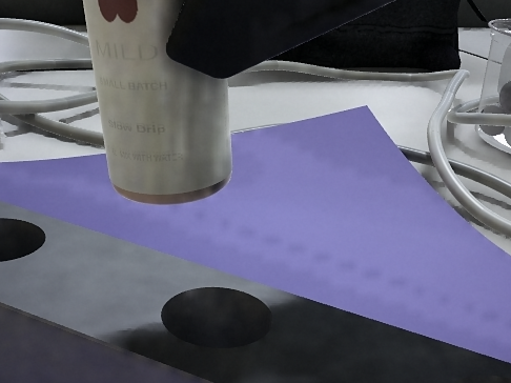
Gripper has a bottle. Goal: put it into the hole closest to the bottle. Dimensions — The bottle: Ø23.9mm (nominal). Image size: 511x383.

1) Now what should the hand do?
Tilt the bottle's top 7 degrees right, pivoting on its leading end. Shift the bottle 10.9 mm right and 3.1 mm away from the camera. Then guide it straight in.
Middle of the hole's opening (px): (217, 315)
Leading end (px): (173, 183)
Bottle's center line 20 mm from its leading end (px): (162, 83)
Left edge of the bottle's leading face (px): (113, 186)
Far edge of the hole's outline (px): (217, 287)
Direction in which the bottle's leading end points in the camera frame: [0.02, 0.88, 0.48]
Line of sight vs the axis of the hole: 57 degrees
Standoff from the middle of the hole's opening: 32.4 mm
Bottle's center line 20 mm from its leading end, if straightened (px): (176, 82)
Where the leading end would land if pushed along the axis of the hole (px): (167, 320)
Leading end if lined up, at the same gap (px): (227, 181)
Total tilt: 7 degrees
